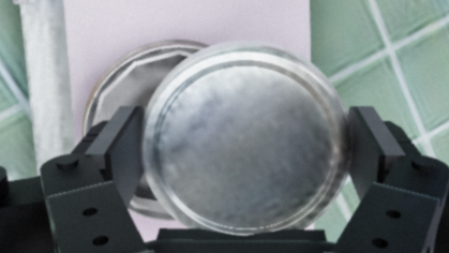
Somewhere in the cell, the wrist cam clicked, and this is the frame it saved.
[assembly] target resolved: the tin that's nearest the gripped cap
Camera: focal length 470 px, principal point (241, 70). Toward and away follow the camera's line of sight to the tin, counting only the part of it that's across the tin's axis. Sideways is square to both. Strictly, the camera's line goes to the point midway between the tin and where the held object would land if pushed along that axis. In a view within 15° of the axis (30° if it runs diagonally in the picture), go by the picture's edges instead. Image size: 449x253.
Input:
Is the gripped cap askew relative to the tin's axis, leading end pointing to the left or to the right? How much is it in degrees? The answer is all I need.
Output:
13.7° right

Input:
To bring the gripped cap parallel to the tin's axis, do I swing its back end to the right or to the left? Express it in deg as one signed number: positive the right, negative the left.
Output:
+13.7

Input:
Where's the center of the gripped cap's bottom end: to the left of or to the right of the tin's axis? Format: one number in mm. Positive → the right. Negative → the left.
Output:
+19.7
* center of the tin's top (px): (178, 135)
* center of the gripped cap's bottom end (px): (245, 140)
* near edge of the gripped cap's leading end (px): (203, 48)
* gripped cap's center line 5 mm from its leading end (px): (245, 146)
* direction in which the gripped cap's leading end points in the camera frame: [0.02, -0.23, 0.97]
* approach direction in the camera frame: [-0.21, -0.17, 0.96]
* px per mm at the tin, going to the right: 2.9
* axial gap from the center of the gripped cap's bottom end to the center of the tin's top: 15.3 mm
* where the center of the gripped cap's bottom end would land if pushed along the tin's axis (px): (236, 127)
